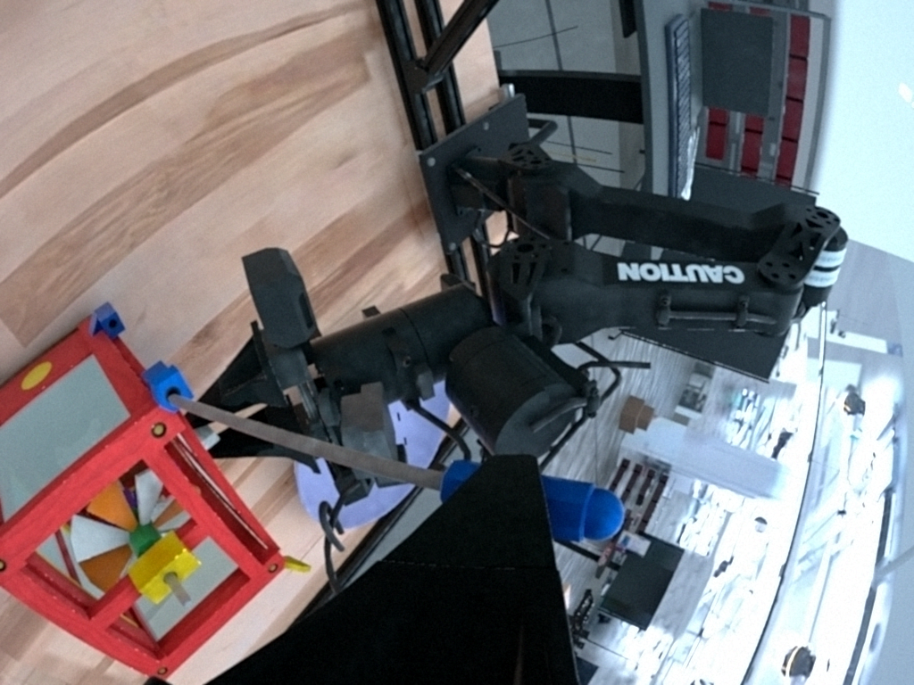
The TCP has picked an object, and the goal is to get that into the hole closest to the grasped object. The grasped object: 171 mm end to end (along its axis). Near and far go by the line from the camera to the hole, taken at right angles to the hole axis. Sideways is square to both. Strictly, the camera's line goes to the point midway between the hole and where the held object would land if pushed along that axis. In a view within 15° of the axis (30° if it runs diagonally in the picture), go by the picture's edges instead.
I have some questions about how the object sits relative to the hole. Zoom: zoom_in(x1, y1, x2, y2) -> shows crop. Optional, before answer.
zoom_in(110, 350, 210, 450)
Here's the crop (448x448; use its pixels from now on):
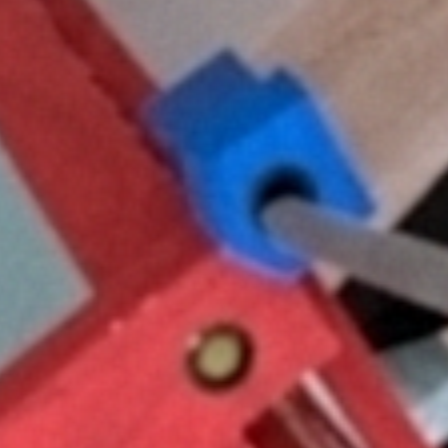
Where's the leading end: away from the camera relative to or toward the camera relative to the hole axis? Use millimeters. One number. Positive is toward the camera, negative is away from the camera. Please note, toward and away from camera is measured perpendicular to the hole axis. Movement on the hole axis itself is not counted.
2.5
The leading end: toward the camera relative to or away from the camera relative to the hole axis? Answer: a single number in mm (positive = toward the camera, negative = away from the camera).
2.5
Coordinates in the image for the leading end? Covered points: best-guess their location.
[272, 217]
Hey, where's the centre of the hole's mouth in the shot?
[283, 200]
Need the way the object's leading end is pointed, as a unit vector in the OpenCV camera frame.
[-0.88, -0.07, 0.47]
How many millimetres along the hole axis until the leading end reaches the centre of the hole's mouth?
4.8 mm
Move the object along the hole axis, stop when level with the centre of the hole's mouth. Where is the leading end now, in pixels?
[254, 197]
